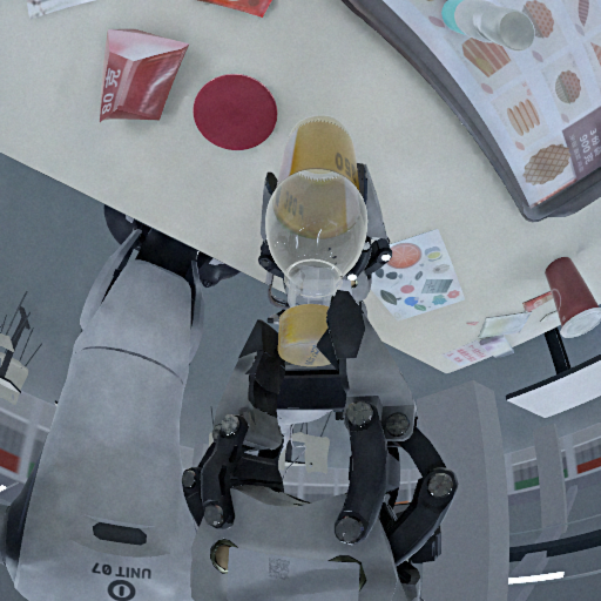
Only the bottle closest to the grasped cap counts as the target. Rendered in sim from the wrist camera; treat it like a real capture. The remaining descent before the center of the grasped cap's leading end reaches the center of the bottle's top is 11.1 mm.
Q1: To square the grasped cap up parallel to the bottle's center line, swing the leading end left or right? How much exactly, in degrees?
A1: right, 1 deg
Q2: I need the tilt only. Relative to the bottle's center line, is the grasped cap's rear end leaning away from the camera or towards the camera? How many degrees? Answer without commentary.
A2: away, 1 deg
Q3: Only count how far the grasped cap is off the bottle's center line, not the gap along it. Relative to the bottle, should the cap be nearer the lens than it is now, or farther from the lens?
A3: Farther
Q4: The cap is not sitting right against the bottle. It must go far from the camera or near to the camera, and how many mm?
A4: Far from the camera, by 4.3 mm.
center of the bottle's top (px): [312, 305]
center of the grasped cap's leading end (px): [311, 320]
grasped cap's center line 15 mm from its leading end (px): [311, 351]
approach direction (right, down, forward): [0.06, -0.82, 0.56]
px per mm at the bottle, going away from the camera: 1.1
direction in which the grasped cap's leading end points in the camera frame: [0.03, -0.83, 0.55]
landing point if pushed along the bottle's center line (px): [312, 300]
